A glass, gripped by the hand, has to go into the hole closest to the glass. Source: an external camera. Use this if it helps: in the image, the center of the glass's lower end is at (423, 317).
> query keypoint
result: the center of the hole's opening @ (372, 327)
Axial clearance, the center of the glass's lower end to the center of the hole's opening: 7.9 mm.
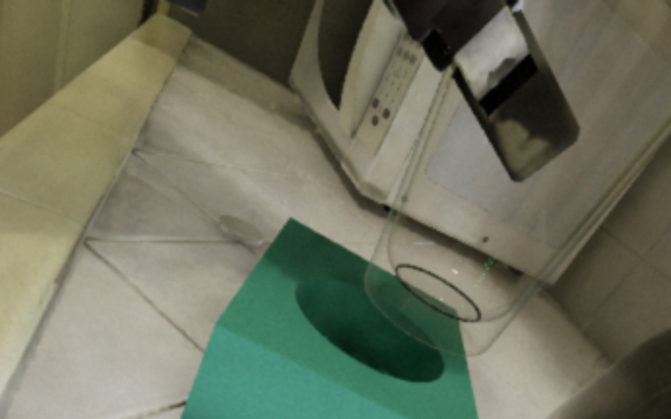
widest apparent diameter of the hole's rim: 171 px
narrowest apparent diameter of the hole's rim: 65 px
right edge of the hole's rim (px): (443, 371)
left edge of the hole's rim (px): (300, 281)
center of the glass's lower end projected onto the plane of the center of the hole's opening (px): (414, 331)

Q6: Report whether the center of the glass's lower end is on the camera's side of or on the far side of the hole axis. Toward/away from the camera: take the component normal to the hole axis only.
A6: far side

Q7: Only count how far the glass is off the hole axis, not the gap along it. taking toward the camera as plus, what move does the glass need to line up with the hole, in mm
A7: +22.3 mm

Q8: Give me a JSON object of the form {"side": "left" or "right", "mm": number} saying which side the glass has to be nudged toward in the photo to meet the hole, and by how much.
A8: {"side": "left", "mm": 16.7}
